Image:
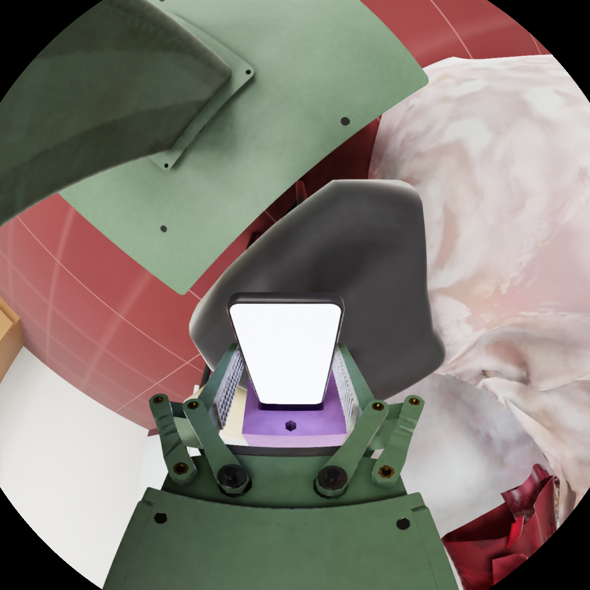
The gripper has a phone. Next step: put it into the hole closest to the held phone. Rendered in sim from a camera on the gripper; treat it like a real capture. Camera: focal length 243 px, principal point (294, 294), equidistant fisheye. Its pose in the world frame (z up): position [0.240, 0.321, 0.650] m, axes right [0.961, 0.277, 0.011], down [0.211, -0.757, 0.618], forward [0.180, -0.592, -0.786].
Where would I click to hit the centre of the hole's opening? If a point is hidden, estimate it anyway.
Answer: (290, 405)
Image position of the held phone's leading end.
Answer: (290, 401)
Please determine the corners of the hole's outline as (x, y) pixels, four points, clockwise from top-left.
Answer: (258, 399), (323, 399), (324, 410), (257, 410)
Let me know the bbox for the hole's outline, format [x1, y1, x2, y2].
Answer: [257, 399, 324, 410]
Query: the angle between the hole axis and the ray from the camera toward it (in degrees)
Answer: 26°
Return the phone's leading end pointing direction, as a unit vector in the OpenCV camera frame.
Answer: [0.01, 0.72, 0.70]
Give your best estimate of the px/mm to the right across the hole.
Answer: 0.9
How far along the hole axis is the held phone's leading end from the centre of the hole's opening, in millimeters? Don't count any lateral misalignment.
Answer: Hard to tell from this far: probably 0 to 26 mm. A closer look would help.
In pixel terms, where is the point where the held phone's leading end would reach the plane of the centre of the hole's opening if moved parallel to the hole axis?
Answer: (291, 405)
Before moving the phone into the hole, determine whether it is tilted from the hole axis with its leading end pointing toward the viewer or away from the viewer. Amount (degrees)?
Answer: Away, 6°
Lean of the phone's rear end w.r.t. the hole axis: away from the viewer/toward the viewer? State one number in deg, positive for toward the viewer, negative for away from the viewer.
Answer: +6
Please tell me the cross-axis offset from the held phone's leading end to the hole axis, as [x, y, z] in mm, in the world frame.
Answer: [-0.2, -0.1, -0.2]
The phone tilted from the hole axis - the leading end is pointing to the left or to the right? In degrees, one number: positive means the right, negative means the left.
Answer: 0
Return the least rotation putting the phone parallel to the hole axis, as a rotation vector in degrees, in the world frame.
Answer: [-6, -2, 0]
